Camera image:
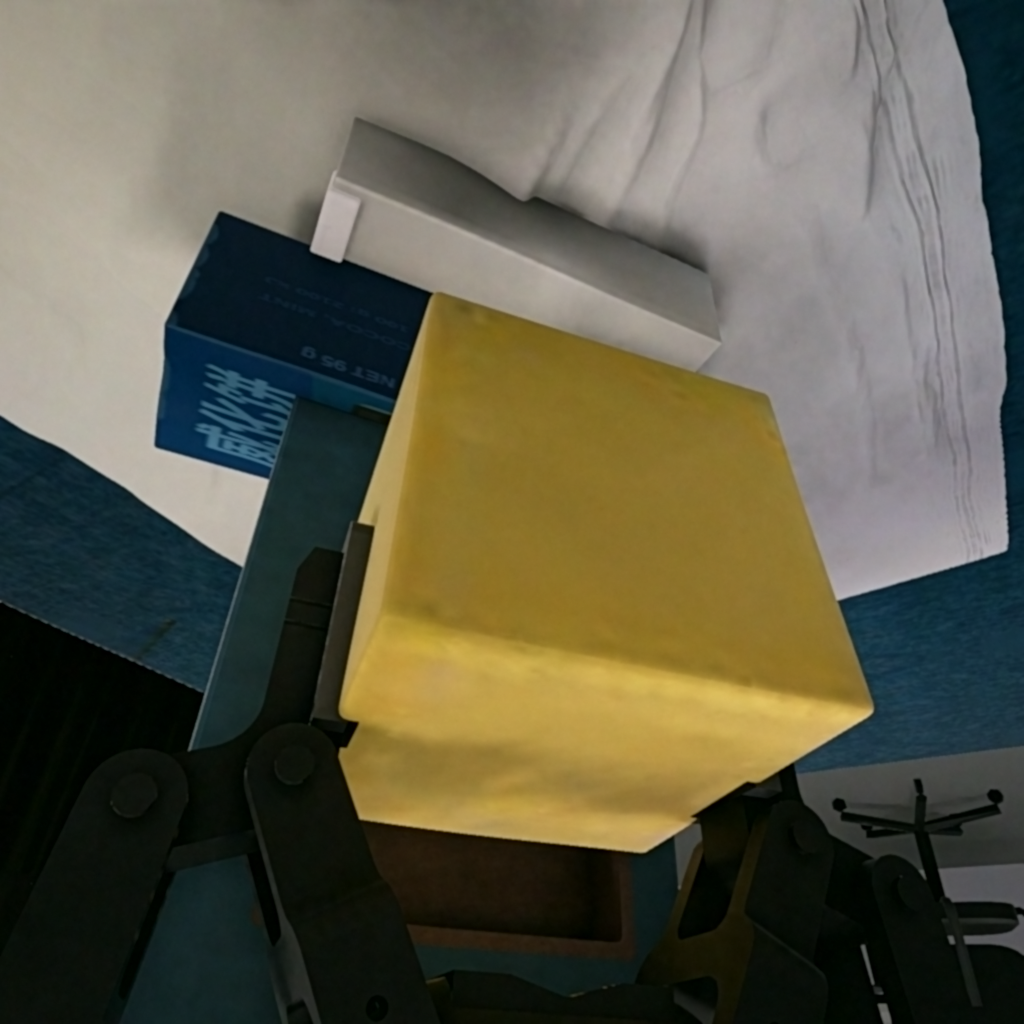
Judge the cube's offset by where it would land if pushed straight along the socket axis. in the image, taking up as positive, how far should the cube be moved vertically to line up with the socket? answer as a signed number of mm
-10.9 mm
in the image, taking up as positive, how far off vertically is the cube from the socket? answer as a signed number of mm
+10.9 mm
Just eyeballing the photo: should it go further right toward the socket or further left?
It should go further right.
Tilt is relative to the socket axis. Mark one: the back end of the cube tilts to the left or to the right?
left
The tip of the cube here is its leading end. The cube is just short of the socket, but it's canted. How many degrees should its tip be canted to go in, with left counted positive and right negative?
+5°
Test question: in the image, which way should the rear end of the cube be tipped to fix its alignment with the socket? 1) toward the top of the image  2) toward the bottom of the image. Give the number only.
2
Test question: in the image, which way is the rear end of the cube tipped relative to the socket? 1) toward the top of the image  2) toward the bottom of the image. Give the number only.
1
